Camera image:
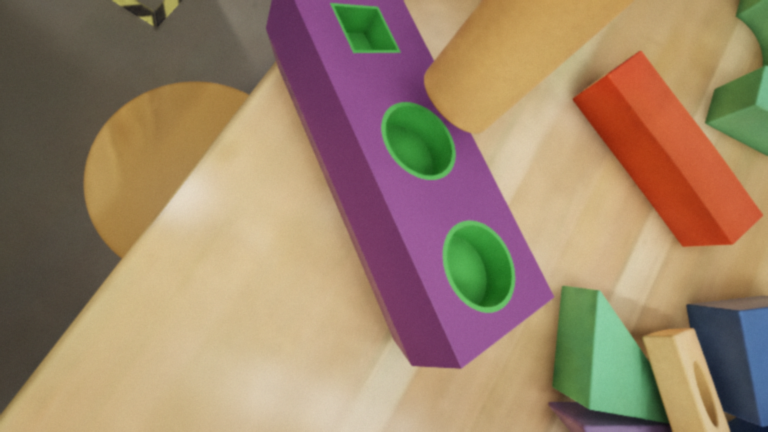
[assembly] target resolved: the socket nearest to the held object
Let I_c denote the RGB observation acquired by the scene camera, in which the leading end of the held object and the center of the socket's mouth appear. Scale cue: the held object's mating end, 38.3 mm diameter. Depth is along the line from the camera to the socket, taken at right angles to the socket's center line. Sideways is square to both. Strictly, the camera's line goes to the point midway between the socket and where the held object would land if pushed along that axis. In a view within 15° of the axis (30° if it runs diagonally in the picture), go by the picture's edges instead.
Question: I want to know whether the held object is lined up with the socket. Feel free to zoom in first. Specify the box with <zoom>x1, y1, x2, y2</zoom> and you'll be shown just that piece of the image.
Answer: <zoom>270, 0, 570, 300</zoom>
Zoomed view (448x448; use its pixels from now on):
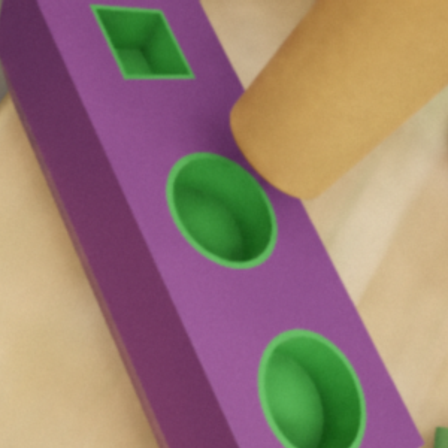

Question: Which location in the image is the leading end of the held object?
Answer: [278, 150]

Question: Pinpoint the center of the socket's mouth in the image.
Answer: [224, 208]

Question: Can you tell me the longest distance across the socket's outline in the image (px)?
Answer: 118 px

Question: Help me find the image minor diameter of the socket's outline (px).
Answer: 81 px

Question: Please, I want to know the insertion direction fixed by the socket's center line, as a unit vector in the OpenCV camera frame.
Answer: [-0.45, 0.34, 0.83]

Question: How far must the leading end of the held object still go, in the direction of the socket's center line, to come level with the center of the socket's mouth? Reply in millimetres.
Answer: 28.7 mm

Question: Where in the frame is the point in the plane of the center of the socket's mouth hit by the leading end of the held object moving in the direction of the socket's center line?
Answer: [227, 200]

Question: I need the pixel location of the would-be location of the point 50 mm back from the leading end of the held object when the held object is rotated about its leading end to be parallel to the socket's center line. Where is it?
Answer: [416, 15]

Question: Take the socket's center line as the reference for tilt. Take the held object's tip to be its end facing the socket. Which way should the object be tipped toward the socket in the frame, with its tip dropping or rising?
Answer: rising

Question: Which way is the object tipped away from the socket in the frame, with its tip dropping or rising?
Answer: dropping

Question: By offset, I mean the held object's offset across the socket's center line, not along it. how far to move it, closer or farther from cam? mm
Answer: closer, 3.9 mm

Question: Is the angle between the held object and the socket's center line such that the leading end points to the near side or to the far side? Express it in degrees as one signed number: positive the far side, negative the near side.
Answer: -8

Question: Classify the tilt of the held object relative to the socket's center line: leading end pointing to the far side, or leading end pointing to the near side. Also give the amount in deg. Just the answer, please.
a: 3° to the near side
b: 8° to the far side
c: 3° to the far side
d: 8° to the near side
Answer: d

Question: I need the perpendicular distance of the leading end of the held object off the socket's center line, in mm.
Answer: 4.2 mm
